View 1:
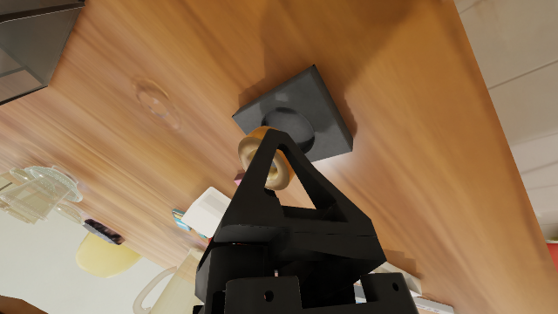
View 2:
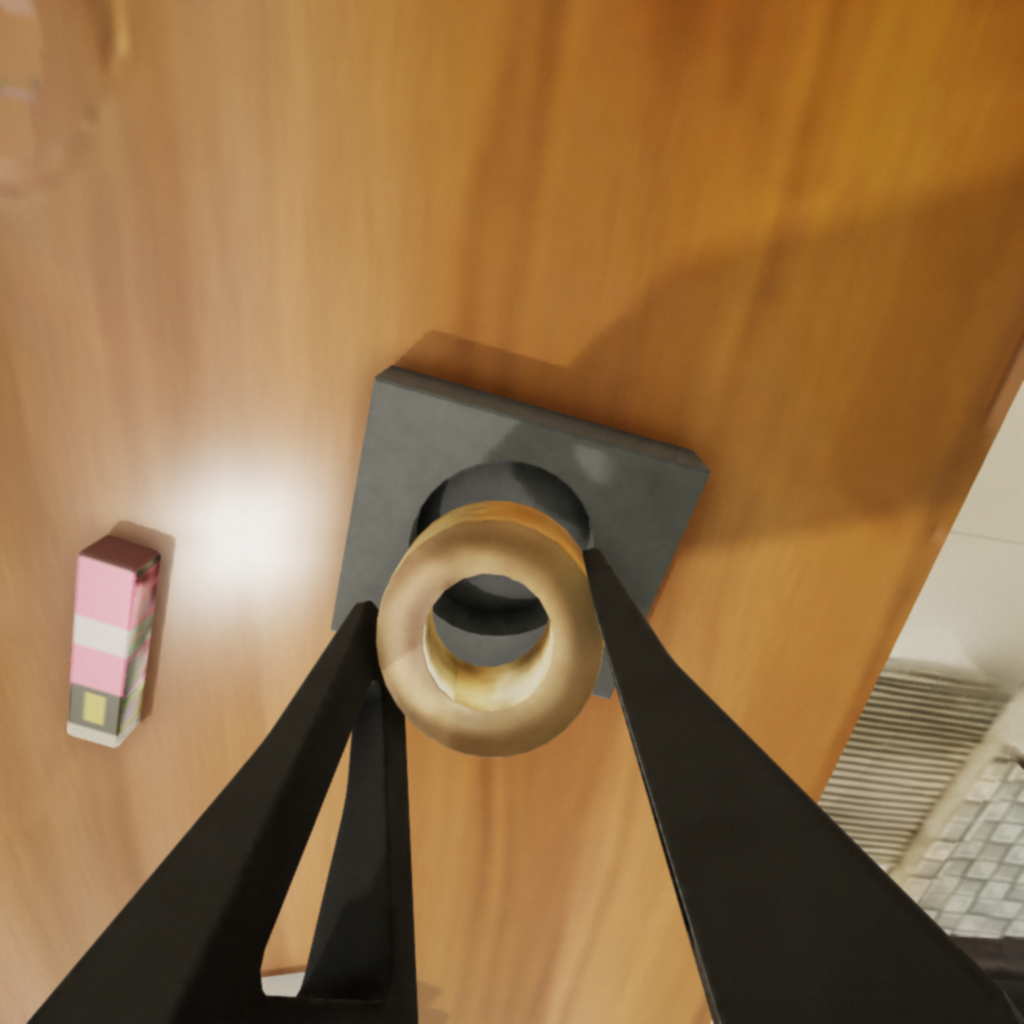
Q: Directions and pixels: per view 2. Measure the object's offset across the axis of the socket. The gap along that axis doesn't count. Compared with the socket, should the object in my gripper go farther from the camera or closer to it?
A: It should go farther from the camera.

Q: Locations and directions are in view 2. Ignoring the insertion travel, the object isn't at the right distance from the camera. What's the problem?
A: It's too close to the camera.

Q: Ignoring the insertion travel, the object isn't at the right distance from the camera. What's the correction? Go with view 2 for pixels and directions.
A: Move it farther from the camera.

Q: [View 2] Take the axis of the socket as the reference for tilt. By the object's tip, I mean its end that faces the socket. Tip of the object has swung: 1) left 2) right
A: 2

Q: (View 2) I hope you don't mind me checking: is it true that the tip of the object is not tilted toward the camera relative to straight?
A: Yes

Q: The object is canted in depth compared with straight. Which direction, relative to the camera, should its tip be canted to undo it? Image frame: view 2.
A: Toward the camera

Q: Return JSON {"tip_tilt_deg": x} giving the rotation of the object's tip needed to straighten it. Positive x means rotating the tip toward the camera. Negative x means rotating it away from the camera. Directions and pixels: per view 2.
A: {"tip_tilt_deg": 11}
